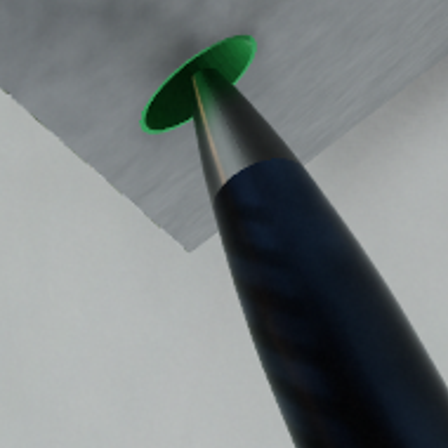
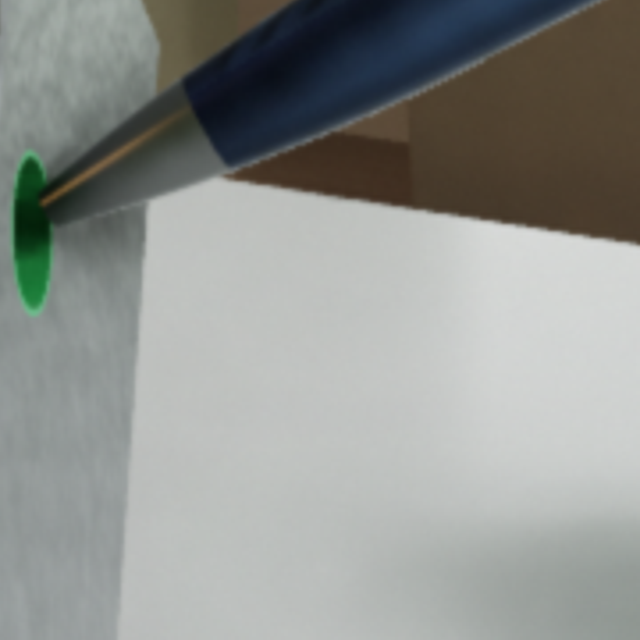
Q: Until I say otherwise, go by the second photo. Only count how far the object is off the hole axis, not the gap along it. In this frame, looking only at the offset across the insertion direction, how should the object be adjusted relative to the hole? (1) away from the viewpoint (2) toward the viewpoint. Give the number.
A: 2

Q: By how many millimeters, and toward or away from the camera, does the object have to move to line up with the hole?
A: 1.5 mm toward the camera.

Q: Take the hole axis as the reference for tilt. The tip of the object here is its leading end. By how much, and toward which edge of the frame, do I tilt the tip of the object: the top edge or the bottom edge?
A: 26.3° toward the top edge

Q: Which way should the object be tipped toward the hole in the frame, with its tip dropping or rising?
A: rising

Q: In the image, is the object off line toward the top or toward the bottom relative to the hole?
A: Toward the top

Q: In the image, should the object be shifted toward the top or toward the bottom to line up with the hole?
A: Toward the bottom
